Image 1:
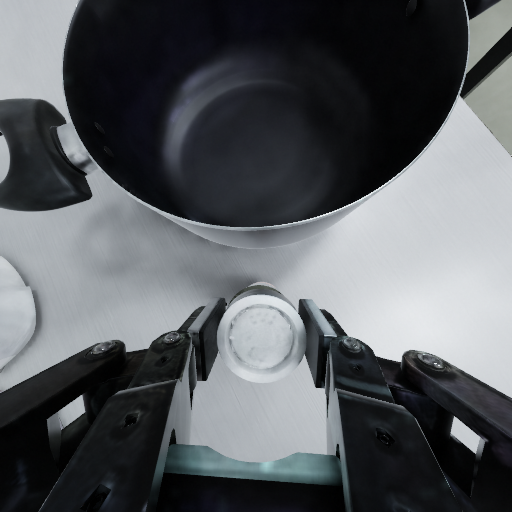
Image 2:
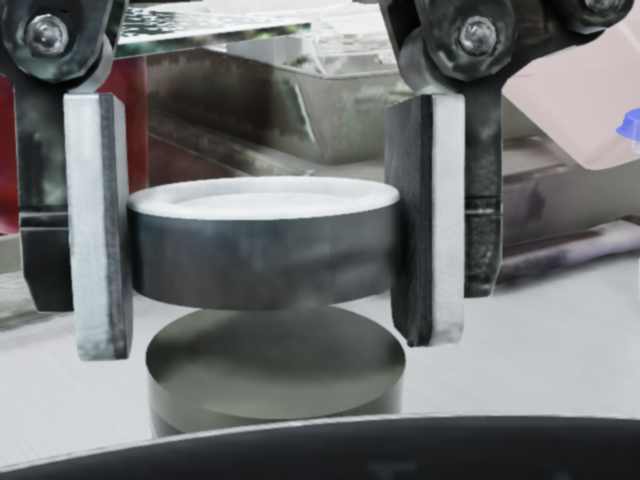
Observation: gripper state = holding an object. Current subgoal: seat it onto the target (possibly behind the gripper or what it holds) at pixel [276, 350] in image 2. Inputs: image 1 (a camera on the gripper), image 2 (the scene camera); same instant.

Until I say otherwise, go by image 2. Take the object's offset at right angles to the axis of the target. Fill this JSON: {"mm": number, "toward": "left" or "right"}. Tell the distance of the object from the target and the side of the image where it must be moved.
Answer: {"mm": 1.7, "toward": "right"}
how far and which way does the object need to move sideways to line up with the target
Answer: 1.7 mm right
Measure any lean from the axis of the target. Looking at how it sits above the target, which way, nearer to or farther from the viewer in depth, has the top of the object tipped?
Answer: Away from the viewer
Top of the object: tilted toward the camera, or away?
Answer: Away
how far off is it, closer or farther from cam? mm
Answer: farther, 0.7 mm
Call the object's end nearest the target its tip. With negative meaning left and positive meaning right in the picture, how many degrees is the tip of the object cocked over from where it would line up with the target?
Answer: 3°
